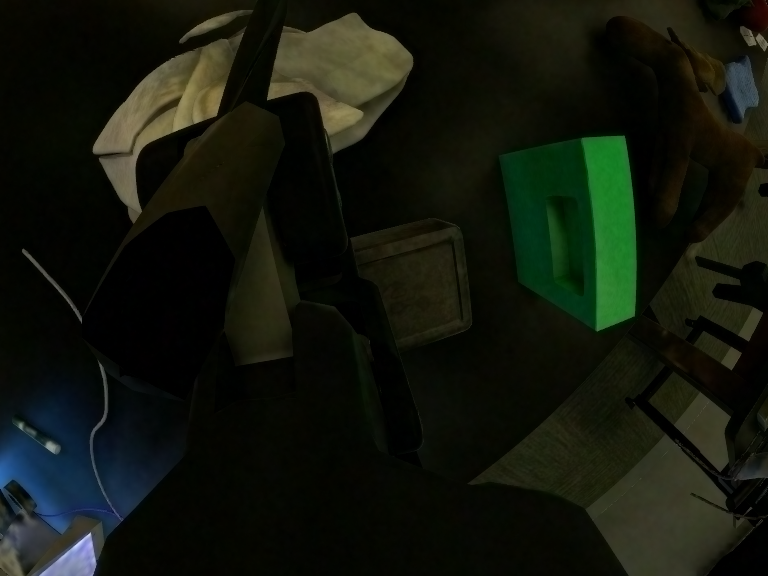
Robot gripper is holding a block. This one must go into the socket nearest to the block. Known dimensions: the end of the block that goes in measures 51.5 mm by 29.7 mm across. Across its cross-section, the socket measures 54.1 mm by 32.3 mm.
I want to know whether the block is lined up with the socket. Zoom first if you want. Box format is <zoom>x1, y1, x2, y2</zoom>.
<zoom>290, 140, 660, 510</zoom>
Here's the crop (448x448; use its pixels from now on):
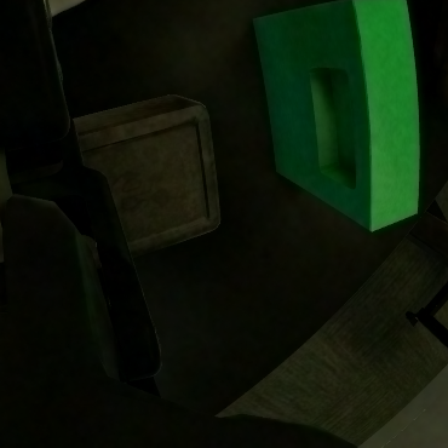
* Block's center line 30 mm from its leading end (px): x=131, y=178
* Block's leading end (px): x=202, y=158

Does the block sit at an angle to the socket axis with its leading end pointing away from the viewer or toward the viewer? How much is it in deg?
Away, 9°
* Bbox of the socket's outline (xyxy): [308, 66, 356, 191]
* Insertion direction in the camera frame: [0.97, -0.24, 0.00]

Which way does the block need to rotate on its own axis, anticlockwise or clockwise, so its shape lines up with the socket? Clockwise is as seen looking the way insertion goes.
Anticlockwise

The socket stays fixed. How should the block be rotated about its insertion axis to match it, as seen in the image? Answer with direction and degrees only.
counterclockwise 5 degrees

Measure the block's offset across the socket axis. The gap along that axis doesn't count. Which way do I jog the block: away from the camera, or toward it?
away

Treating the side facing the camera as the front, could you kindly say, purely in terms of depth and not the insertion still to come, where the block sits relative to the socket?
In front of it
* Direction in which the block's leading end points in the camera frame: [0.95, -0.27, 0.16]
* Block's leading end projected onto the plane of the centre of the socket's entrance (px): x=339, y=124

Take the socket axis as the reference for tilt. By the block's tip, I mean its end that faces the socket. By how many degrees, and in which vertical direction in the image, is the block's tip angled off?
2° up

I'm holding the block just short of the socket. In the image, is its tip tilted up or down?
Up

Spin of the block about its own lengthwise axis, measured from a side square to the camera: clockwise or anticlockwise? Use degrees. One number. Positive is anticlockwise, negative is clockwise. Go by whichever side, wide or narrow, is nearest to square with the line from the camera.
-22
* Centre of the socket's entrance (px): x=333, y=126
